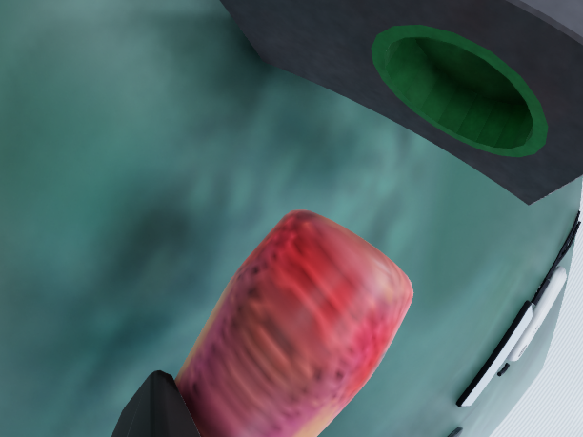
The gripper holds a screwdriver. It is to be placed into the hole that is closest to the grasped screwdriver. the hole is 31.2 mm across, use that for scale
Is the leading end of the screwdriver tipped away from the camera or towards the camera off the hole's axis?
away
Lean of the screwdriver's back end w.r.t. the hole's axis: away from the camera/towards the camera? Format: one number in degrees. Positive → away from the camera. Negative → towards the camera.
-7
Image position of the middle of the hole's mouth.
[456, 97]
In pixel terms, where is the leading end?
[356, 245]
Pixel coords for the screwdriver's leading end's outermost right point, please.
[416, 286]
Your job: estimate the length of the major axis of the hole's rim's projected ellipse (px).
169 px
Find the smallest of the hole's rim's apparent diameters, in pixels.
78 px
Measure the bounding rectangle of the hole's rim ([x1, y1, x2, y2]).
[384, 37, 533, 148]
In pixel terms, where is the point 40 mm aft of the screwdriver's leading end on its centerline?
[229, 425]
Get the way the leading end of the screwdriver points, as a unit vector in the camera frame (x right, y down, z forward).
[0.56, -0.83, -0.02]
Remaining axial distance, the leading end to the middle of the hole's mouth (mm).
34.3 mm
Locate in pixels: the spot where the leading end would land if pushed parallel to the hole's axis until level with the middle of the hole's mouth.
[448, 91]
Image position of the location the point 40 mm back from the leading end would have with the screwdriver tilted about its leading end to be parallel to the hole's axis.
[237, 416]
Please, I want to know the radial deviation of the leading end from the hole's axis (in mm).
1.9 mm
